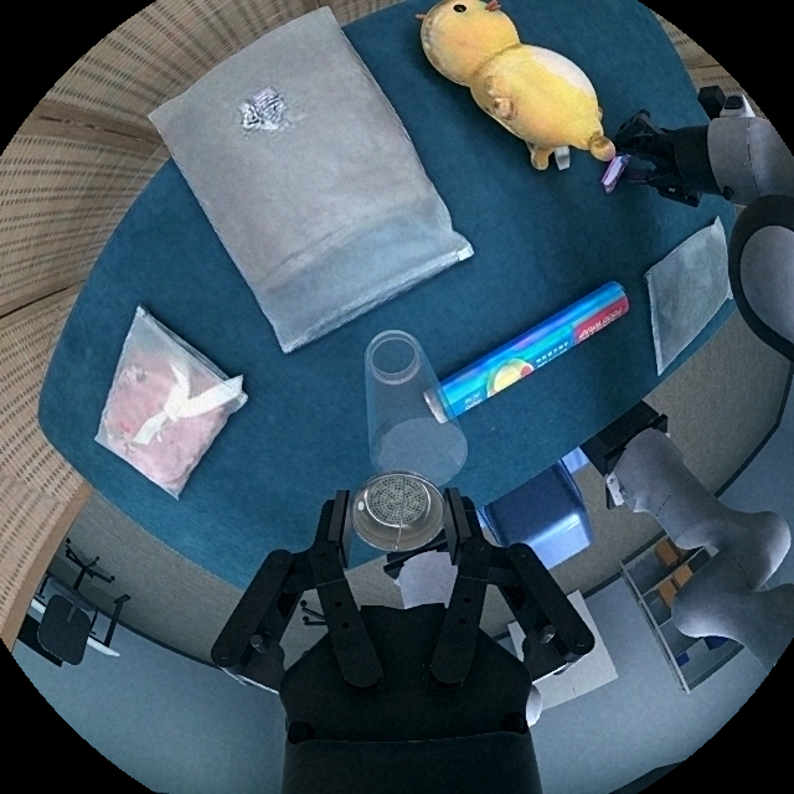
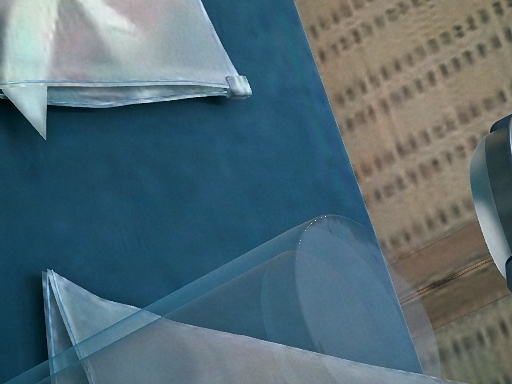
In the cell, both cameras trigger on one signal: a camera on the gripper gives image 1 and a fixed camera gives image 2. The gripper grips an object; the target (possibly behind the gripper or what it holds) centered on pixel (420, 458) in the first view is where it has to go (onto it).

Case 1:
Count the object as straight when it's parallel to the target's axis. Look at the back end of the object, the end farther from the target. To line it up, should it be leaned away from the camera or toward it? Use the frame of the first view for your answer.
Away

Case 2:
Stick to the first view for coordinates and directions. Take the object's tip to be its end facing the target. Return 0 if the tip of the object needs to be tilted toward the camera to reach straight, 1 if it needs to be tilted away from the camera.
0

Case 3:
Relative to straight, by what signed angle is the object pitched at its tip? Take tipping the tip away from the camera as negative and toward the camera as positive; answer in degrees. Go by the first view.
-17°

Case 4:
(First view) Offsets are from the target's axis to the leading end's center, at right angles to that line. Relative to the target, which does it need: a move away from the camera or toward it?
away

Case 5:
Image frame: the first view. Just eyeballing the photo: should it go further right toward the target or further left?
It should go further right.

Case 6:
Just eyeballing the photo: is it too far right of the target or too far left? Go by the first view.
It's too far left.
